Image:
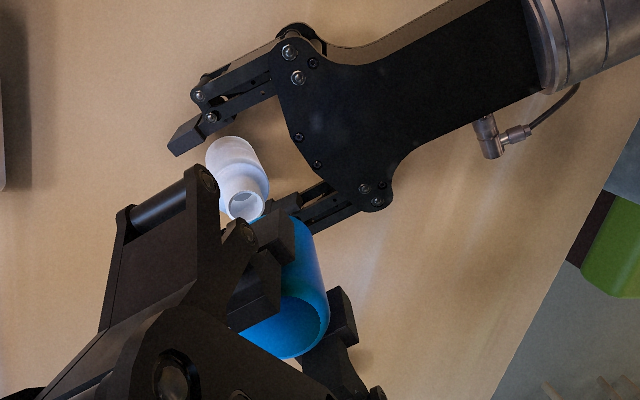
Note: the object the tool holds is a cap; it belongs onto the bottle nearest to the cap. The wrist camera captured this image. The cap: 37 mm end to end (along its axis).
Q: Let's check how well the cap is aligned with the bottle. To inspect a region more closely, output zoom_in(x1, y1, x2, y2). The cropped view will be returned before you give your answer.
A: zoom_in(140, 130, 400, 390)
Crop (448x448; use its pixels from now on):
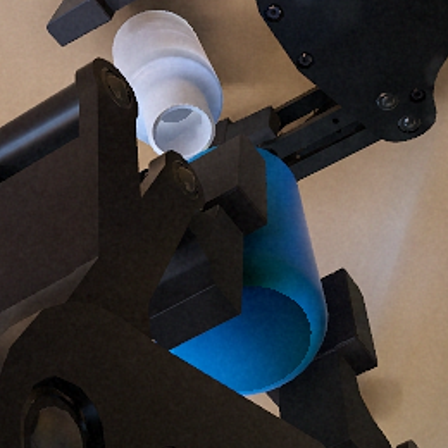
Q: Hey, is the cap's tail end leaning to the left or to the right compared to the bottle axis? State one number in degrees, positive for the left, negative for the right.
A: 9
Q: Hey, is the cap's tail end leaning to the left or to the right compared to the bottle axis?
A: left
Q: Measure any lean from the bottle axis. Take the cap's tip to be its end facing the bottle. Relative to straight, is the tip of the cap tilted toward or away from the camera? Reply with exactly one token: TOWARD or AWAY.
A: AWAY
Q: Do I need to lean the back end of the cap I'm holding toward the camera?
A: No.
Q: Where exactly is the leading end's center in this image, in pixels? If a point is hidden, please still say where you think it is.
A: x=233, y=203
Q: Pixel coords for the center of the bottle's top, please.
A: x=182, y=131
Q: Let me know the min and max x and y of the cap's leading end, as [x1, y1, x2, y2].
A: [165, 144, 299, 258]
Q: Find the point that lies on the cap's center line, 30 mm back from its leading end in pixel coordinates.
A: x=240, y=306
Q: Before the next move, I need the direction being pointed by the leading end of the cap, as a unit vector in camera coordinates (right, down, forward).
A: [-0.14, -0.42, 0.90]
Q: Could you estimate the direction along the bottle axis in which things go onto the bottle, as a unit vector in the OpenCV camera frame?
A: [-0.30, -0.42, 0.86]
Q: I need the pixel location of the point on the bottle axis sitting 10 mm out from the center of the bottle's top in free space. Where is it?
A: x=188, y=150
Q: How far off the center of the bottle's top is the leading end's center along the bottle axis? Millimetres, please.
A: 35.7 mm
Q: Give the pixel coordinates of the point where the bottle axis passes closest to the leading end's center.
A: x=207, y=210
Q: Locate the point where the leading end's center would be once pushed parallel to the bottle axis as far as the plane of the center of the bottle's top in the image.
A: x=203, y=125
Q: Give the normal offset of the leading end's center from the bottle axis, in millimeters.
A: 5.2 mm
